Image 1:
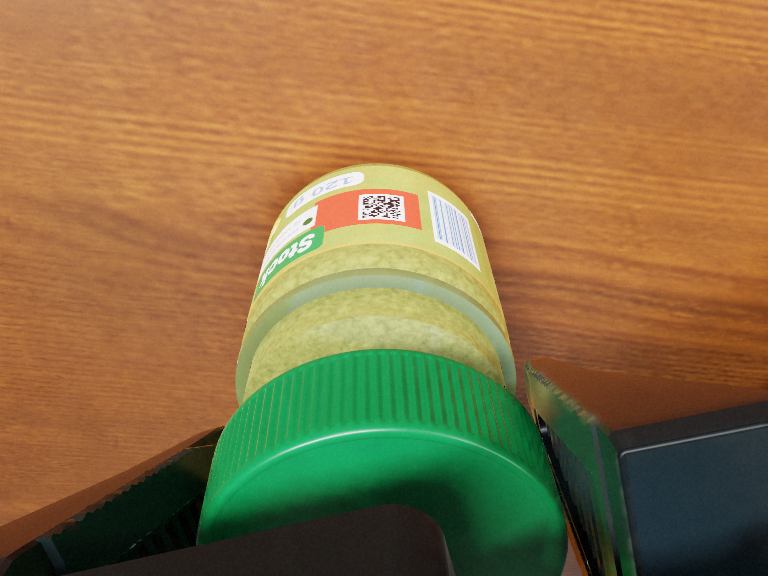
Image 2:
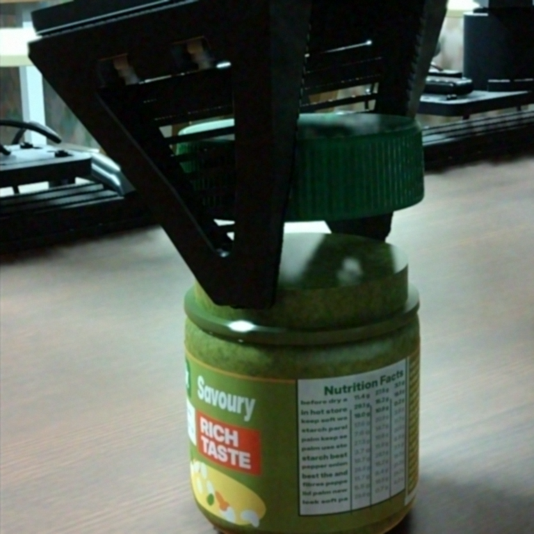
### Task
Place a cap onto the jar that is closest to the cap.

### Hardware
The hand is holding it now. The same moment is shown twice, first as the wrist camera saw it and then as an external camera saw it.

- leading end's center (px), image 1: [380, 482]
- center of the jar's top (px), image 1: [376, 426]
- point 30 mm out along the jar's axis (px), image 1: [377, 543]
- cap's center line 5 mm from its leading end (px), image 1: [381, 502]
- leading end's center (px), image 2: [301, 200]
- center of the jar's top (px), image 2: [300, 257]
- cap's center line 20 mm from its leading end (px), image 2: [298, 126]
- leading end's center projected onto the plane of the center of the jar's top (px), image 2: [302, 256]
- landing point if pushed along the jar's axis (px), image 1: [379, 426]
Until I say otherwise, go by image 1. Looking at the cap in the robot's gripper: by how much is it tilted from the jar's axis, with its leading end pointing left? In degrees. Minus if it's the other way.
0.8
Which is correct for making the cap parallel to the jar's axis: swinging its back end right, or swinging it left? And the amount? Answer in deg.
left, 0.8 degrees
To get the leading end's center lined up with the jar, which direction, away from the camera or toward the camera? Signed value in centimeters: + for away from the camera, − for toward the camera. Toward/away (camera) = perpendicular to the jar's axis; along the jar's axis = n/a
0.0
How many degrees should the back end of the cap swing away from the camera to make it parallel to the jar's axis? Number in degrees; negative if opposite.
2.7
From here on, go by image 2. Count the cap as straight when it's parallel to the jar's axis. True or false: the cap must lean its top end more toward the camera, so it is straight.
True
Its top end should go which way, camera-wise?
Toward the camera.
